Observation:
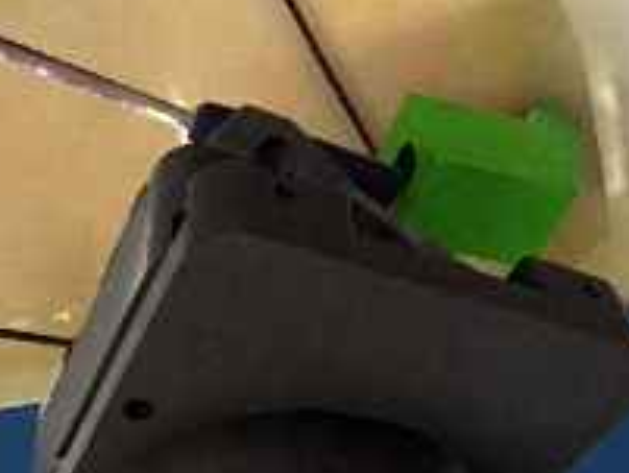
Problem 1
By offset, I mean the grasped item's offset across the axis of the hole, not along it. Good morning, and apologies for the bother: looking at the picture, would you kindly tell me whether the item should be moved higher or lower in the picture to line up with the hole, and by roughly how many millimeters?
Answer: Higher, by 6.2 mm
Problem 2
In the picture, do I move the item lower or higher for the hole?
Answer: Move it higher in the picture.
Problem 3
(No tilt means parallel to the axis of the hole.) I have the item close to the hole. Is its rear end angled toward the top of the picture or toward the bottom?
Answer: Top
